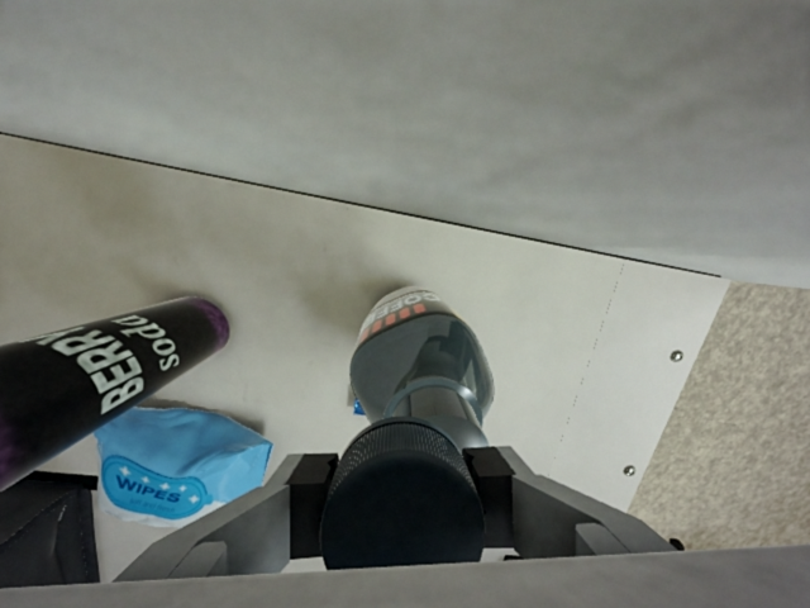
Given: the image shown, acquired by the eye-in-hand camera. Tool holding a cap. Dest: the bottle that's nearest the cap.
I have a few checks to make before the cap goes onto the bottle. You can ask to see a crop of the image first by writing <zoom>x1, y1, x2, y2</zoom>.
<zoom>310, 290, 620, 600</zoom>
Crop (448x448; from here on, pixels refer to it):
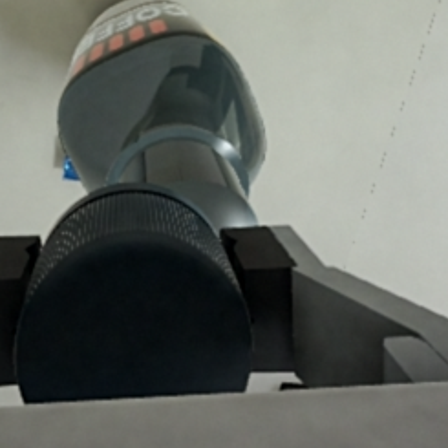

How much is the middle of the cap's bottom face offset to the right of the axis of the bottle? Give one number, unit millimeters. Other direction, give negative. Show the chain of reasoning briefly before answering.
Leading end at (131, 277), bottle at (189, 244)
Gap along the axis ≈ 7.3 mm
Pushed straight on, it lands at (130, 248)
Its miss has a component of 58.6 px left
Scale that way ≈ 4.47 px/mm
Offset = 58.6 / 4.47 = 13.1 mm
=> -13.1

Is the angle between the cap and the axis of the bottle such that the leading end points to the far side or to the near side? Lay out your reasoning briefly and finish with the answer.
Leading end at (131, 277)
10 mm back along its center line: (133, 314)
If it were straight, that would be at (134, 326)
The difference has a component of 10.4 px to the near side
At about 4.45 px/mm, that's 10.4 / 4.45 = 2.3 mm
Its back end leans asin(2.3 / 10) = 13° that way, so its leading end points to the far side
=> Far side

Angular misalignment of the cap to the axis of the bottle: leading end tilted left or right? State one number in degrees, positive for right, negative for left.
-1
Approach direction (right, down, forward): [-0.05, -0.22, 0.97]
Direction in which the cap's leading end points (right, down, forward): [-0.04, 0.01, 1.00]
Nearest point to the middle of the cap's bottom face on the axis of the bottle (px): (195, 272)
